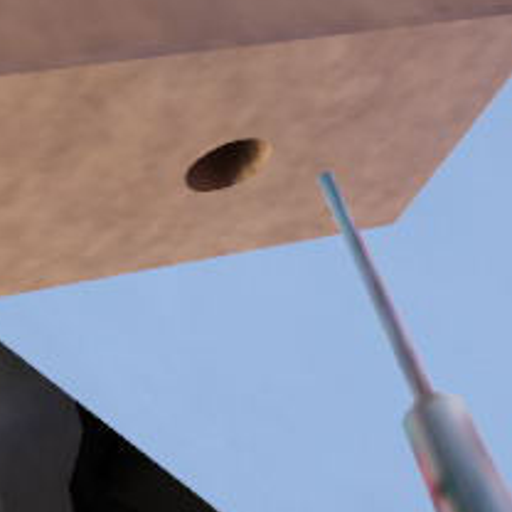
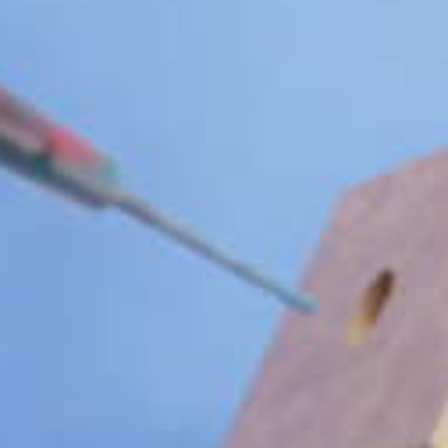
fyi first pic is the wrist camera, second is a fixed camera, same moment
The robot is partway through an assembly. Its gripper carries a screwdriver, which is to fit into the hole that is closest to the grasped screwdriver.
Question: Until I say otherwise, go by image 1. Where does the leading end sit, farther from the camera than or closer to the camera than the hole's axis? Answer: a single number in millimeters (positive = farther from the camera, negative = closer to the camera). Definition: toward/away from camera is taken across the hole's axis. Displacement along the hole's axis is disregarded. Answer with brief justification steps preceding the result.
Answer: Image 1: leading end at (324, 175), hole at (227, 165)
Image 2: leading end at (312, 308), hole at (369, 308)
Let g be the gap along the axis, d the offset away from image 1's camera, and s the offset to the right in image 1
s ≈ 6.1 mm
In image 1 it looks 3.3 mm out along the axis: 0.91 g + 0.42 d - 0.01 s = 3.3
In image 2 it looks 2.4 mm across the axis (down is positive): -0.64 d + 0.76 s = 2.4
Solving: g = 2.1 mm, d = 3.5 mm
Answer: 3.5

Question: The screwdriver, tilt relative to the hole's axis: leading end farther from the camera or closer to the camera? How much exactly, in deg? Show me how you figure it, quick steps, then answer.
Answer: If it were straight, the screwdriver would be seen about 67° from end-on
It's seen about 66° from end-on
Its back end leans 67 - 66 = 1° closer to the camera, so its leading end points farther from the camera
Answer: Farther, 1 degree

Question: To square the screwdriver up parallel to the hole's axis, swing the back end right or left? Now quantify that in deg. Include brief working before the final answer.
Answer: Leading end at (324, 175)
20 mm back along its center line: (435, 420)
If it were straight, that would be at (431, 422)
The difference has a component of 4.0 px right
At about 14.67 px/mm, that's 4.0 / 14.67 = 0.3 mm
Its back end leans asin(0.3 / 20) = 1° that way, so its leading end points left
Answer: Left, 1 degree

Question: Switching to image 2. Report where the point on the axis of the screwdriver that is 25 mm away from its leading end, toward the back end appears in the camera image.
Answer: (39, 152)

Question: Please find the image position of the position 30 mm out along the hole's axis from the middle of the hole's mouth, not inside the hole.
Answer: (39, 111)

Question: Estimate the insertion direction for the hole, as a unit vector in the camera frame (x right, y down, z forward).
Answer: [0.80, 0.47, 0.36]

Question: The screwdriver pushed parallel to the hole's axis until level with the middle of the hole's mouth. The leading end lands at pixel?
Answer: (333, 321)

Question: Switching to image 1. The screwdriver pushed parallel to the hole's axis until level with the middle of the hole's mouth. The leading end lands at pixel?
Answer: (313, 151)
